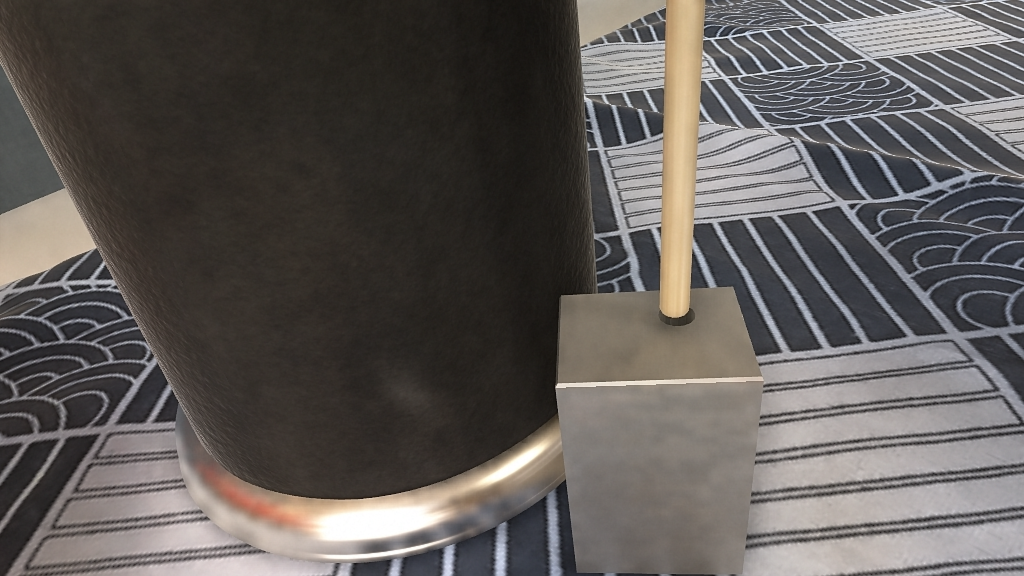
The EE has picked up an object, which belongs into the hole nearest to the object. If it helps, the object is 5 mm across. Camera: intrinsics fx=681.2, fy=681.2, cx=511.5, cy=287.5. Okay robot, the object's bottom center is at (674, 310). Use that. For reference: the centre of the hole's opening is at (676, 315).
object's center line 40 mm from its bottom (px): (682, 79)
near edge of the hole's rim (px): (676, 326)
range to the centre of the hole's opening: 12.3 cm
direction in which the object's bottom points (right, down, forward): [0.11, 0.81, 0.58]
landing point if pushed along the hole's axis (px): (674, 321)

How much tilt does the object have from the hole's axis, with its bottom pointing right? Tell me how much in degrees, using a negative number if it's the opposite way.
-1.1

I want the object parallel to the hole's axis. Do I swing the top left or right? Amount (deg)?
left, 1.1°

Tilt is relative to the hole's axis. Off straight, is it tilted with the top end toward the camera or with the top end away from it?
Top toward

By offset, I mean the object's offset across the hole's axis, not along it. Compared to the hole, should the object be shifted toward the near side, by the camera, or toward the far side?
Toward the far side, 2 mm.
